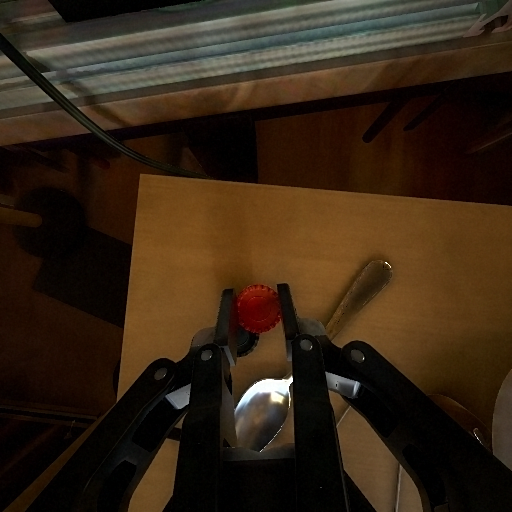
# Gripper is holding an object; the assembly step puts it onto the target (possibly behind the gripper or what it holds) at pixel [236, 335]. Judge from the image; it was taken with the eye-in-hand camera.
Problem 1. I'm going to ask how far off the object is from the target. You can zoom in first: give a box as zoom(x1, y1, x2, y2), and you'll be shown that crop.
zoom(170, 220, 360, 410)
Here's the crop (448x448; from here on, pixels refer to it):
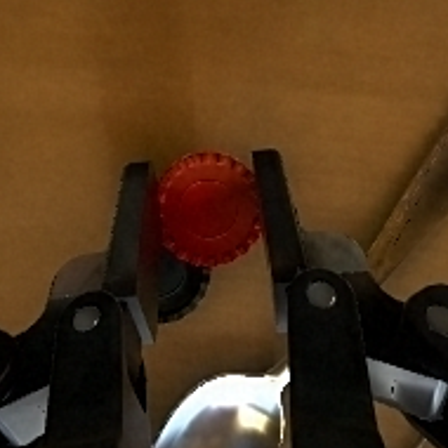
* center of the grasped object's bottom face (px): [209, 205]
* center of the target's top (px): [157, 271]
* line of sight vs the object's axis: 15.4°
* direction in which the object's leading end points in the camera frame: [0.06, 0.00, 1.00]
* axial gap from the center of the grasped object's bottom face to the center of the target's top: 3 mm
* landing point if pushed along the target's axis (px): [209, 202]
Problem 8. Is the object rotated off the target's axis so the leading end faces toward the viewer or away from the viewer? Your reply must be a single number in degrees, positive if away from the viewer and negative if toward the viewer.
-0.6
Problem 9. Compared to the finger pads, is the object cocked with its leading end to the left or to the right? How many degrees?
Unclear from this view: probably between 15.0° left and 15.0° right. A closer look or another angle would help.
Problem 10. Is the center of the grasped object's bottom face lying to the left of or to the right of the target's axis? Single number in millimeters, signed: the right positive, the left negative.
+11
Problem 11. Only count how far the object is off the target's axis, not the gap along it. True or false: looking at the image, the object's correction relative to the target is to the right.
False
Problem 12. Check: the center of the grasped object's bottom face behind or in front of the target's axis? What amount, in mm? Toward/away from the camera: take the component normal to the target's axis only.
in front, 24 mm
